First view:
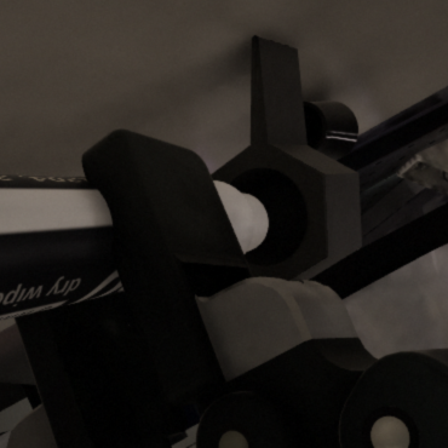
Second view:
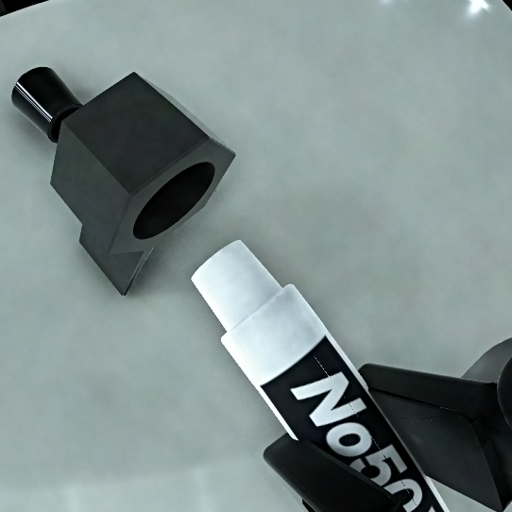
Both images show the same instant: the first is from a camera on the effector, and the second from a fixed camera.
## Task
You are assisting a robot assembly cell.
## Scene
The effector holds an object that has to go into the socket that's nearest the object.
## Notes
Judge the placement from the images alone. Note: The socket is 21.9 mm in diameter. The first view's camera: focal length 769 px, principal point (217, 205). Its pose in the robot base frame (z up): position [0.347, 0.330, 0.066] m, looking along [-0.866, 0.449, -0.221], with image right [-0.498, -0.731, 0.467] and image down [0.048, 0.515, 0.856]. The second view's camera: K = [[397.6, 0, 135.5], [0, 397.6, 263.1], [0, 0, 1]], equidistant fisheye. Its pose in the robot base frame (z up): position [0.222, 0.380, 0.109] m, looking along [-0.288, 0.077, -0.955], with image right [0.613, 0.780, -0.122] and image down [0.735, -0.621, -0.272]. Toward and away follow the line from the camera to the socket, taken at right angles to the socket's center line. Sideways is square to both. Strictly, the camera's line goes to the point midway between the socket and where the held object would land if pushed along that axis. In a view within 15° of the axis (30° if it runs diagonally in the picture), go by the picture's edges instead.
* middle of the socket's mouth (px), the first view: (261, 216)
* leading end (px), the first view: (241, 222)
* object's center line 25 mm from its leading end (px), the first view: (180, 228)
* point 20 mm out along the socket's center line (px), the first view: (217, 222)
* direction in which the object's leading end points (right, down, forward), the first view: [0.45, -0.02, 0.89]
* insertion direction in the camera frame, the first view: [0.50, -0.05, 0.87]
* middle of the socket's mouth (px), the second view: (175, 202)
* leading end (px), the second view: (216, 260)
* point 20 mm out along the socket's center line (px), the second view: (241, 275)
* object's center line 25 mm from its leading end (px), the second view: (297, 366)
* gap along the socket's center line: 14.9 mm
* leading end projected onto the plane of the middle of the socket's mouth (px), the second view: (166, 205)
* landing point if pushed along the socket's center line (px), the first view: (273, 217)
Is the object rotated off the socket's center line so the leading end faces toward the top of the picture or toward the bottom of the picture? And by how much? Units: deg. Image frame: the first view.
1 degree down
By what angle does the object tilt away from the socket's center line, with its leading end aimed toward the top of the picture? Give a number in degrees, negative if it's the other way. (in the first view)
-1
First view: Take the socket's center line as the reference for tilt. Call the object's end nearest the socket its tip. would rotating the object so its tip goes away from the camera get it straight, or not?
no
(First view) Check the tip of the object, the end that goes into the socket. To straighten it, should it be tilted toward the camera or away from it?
Toward the camera
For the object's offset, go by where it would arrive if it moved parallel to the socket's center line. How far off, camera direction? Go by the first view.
2.7 mm too close to the camera.
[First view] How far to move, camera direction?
2.7 mm away from the camera.
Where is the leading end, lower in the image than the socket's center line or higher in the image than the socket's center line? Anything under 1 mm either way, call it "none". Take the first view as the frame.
none
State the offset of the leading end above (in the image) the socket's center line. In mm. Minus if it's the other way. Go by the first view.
-0.6
